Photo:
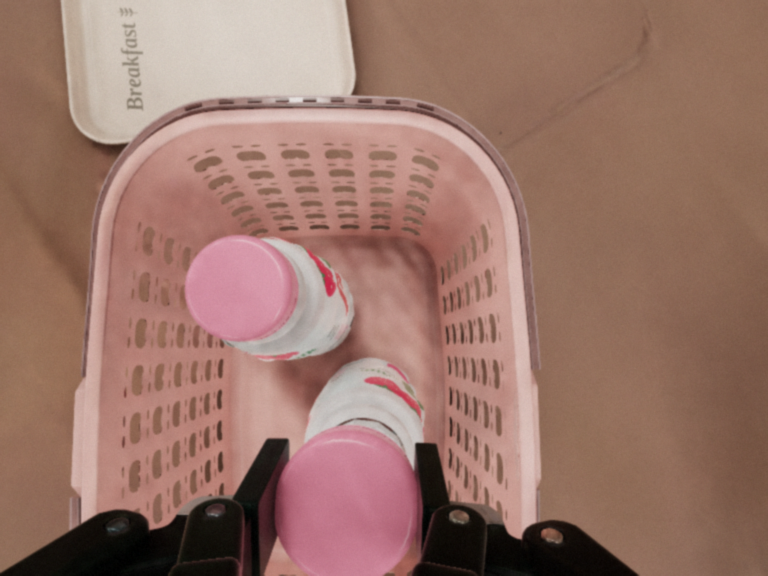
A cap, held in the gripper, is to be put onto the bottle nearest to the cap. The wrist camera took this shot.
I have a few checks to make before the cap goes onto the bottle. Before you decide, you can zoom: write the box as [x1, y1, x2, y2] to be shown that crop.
[230, 336, 470, 576]
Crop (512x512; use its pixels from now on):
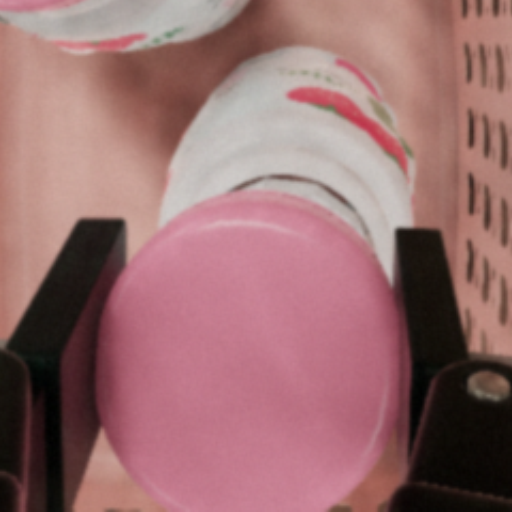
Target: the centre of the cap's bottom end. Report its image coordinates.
(256, 338)
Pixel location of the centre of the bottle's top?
(279, 294)
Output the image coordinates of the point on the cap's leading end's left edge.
(111, 338)
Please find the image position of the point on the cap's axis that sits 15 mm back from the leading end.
(249, 365)
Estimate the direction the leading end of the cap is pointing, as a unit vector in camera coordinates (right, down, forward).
[-0.01, 0.17, 0.99]
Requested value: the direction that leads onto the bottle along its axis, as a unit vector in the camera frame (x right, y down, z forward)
[0.00, 0.09, 1.00]
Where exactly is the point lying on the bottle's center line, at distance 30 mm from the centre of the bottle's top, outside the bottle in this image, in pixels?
(270, 351)
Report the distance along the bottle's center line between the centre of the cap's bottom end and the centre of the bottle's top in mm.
Can't tell exactly from nearly end-on: roughly 22 to 43 mm. A side view would help.
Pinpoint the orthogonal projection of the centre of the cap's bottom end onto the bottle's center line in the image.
(269, 356)
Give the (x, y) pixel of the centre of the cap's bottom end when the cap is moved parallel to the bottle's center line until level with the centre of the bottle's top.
(267, 279)
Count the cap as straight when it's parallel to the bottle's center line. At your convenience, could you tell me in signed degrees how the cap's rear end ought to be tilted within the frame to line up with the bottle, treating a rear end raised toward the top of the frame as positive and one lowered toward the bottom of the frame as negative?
-4°
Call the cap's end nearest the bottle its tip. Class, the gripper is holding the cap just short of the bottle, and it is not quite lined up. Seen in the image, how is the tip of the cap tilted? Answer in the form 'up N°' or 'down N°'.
down 4°
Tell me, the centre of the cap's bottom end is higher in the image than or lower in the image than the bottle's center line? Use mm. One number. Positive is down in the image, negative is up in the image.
-2.5
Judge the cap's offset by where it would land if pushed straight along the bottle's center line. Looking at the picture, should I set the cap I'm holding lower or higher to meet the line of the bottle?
lower
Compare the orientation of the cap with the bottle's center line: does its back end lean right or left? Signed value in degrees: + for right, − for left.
0
